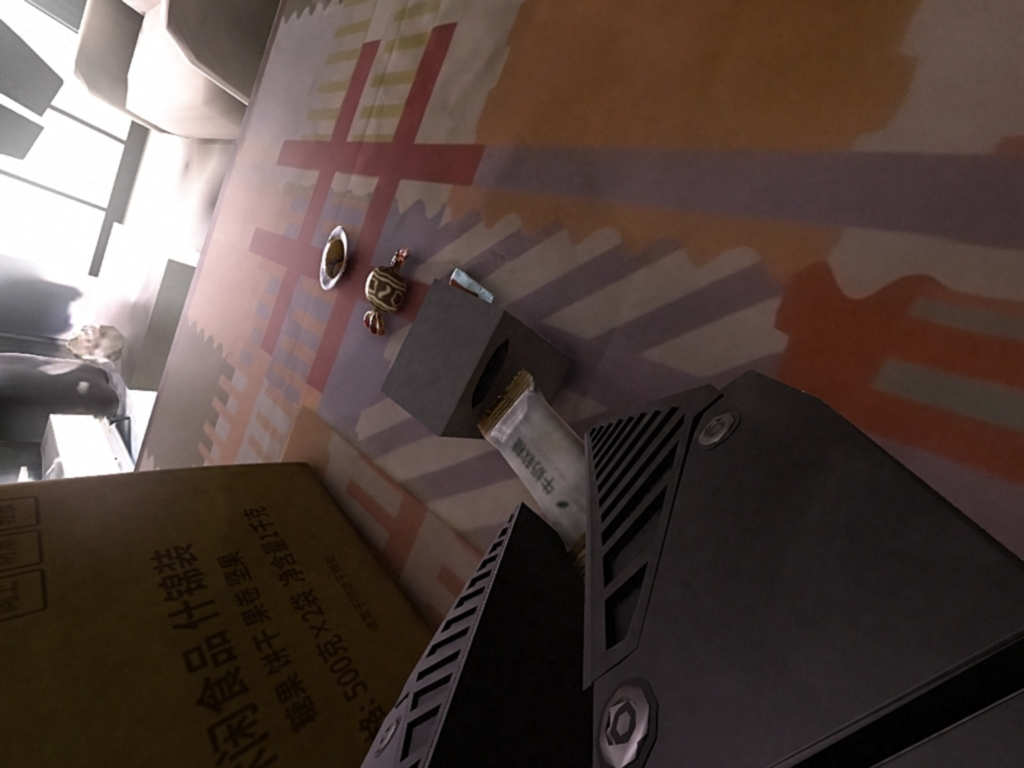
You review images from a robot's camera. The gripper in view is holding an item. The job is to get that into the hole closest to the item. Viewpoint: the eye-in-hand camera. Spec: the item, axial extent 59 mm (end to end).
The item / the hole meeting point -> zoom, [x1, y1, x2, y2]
[420, 280, 680, 540]
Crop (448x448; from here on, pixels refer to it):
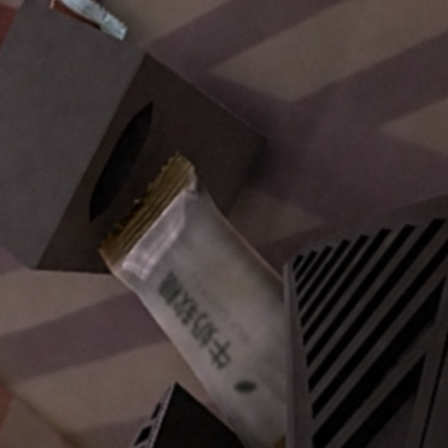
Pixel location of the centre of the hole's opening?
(121, 162)
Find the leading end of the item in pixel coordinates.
(135, 200)
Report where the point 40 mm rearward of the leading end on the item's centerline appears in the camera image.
(274, 366)
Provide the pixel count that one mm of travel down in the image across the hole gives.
5.3
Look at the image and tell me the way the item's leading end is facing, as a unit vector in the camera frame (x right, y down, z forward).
[-0.55, -0.62, 0.56]
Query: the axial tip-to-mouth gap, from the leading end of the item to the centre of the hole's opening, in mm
4.1 mm
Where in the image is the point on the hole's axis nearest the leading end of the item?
(137, 171)
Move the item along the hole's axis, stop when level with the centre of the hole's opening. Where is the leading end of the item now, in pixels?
(120, 190)
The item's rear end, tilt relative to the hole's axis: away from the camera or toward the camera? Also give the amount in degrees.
toward, 5°
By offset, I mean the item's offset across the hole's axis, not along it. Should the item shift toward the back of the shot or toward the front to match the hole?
Toward the front
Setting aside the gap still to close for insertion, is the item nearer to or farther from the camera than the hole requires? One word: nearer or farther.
farther
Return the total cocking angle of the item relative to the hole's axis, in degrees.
16°
